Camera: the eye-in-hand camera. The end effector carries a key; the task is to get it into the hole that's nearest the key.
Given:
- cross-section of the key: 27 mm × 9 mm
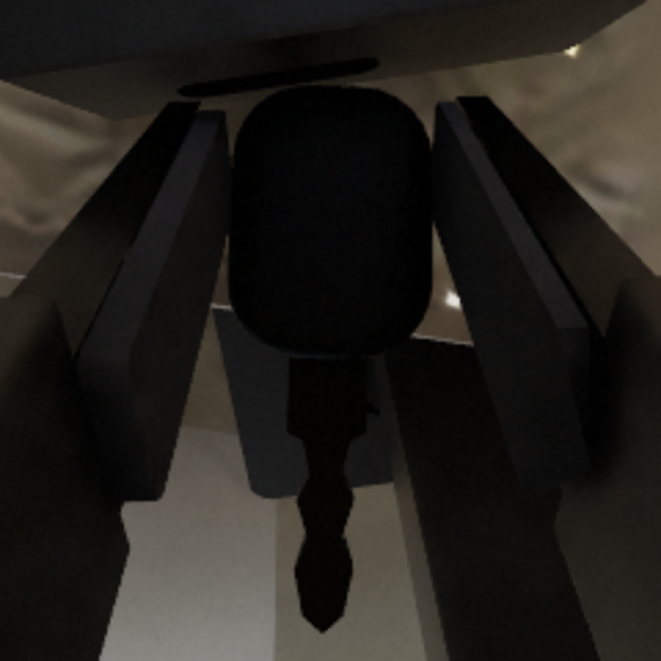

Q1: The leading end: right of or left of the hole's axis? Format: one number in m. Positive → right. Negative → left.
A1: 0.0073
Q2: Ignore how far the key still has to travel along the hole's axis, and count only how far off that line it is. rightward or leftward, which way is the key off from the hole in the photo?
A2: rightward
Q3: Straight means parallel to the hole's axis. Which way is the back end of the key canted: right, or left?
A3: It's canted left.
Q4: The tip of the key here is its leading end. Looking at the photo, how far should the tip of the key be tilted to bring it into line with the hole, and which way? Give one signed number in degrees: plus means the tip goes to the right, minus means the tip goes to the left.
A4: -10.6°
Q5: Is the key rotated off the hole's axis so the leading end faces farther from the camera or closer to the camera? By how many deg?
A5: 5.3 degrees farther
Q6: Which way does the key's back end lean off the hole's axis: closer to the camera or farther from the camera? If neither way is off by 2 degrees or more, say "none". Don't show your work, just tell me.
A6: closer
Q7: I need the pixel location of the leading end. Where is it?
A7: [335, 88]
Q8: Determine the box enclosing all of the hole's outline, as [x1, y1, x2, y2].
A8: [177, 58, 379, 98]
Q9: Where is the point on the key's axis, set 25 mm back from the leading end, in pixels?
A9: [330, 271]
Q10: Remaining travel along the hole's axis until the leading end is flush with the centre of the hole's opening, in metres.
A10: 0.0025 m
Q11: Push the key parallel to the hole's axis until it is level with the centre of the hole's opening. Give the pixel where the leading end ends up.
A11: [332, 71]
